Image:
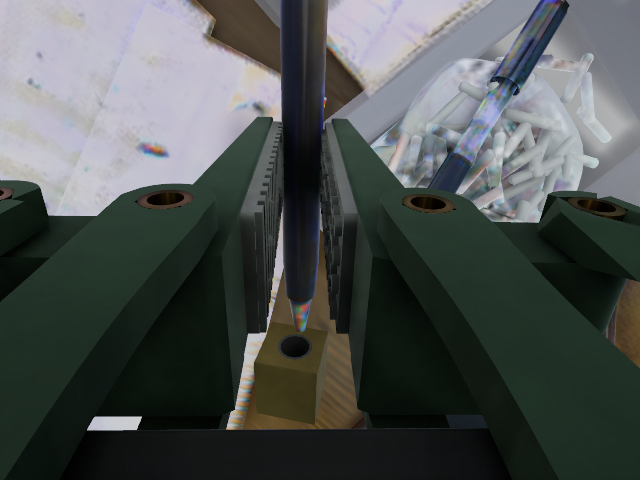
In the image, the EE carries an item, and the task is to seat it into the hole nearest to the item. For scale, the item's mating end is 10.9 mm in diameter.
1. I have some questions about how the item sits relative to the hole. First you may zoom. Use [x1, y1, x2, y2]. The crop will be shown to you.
[220, 260, 380, 420]
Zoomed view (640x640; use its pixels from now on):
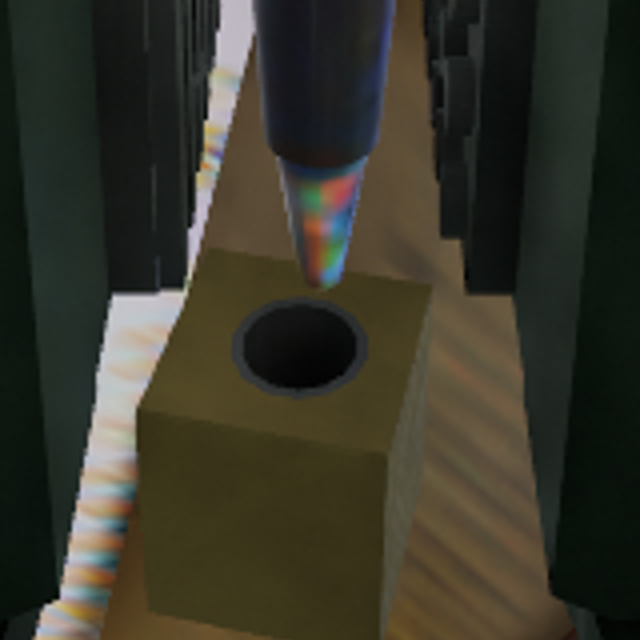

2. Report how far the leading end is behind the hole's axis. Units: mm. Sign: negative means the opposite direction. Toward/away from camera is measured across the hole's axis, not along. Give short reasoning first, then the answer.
Leading end at (320, 289), hole at (299, 346)
Gap along the axis ≈ 11.2 mm
Pushed straight in, it lands at (319, 373)
Its miss has a component of 28.0 px toward the viewer
Scale that way ≈ 7.54 px/mm
Offset = 28.0 / 7.54 = 3.7 mm
Final answer: -3.7

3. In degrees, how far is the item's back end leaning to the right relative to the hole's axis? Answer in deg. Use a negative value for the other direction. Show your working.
Leading end at (320, 289)
20 mm back along its center line: (322, 117)
If it were straight, that would be at (322, 120)
The difference has a component of 0.5 px to the left
At about 11.38 px/mm, that's 0.5 / 11.38 = 0.0 mm
Its back end leans asin(0.0 / 20) = 0° that way
Final answer: 0

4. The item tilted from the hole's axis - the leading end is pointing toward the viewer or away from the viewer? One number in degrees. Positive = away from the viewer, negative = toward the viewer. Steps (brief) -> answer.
Leading end at (320, 289)
20 mm back along its center line: (322, 117)
If it were straight, that would be at (322, 120)
The difference has a component of 2.5 px away from the viewer
At about 7.03 px/mm, that's 2.5 / 7.03 = 0.4 mm
Its back end leans asin(0.4 / 20) = 1° that way, so its leading end points toward the viewer
Final answer: -1

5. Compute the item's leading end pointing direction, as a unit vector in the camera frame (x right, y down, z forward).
[-0.03, 0.87, 0.50]

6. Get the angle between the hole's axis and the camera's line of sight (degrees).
45

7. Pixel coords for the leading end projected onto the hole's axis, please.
(300, 261)
